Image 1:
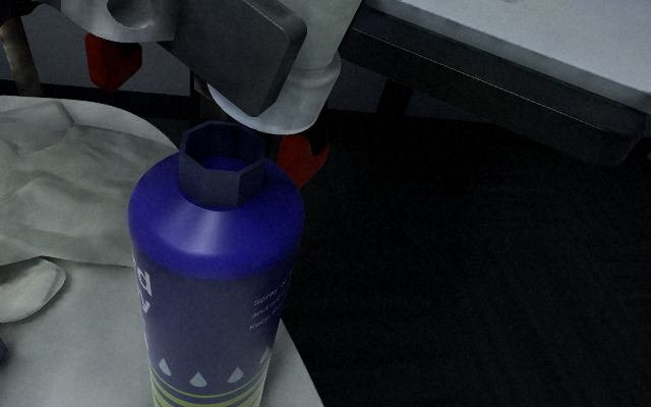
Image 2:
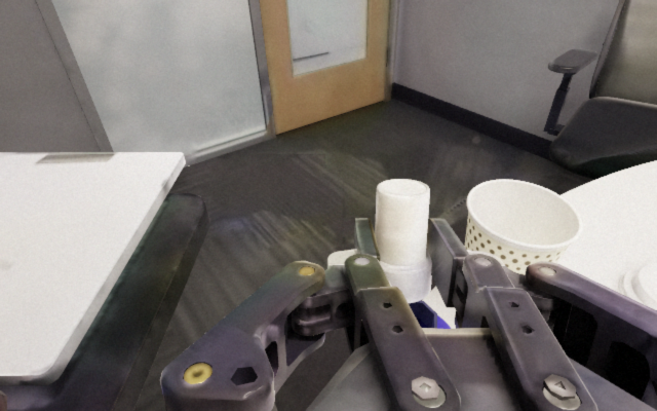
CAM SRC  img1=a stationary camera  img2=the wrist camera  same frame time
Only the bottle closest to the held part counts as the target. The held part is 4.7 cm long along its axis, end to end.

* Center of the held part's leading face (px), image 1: (265, 92)
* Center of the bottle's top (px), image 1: (223, 146)
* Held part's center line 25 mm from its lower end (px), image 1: (301, 2)
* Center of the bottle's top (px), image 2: (413, 317)
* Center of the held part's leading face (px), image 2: (398, 284)
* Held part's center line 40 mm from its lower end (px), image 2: (402, 202)
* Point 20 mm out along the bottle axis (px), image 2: (417, 288)
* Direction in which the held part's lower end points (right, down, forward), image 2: [0.02, 0.92, 0.38]
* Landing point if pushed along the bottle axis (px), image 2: (395, 307)
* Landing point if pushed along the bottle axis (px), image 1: (258, 142)

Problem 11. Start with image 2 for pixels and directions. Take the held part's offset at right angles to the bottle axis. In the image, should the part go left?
No

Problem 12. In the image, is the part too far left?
Yes

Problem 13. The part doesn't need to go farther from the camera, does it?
No, it doesn't.

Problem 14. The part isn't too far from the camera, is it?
Yes, it is.

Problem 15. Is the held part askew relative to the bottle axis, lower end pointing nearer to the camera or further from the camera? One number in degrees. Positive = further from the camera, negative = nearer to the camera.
-13

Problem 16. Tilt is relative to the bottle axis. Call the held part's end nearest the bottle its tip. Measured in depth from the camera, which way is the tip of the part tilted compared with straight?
Toward the camera

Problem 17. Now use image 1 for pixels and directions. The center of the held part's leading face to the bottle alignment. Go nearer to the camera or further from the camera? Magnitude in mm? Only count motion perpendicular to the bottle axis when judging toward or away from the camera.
Nearer, 3.2 mm
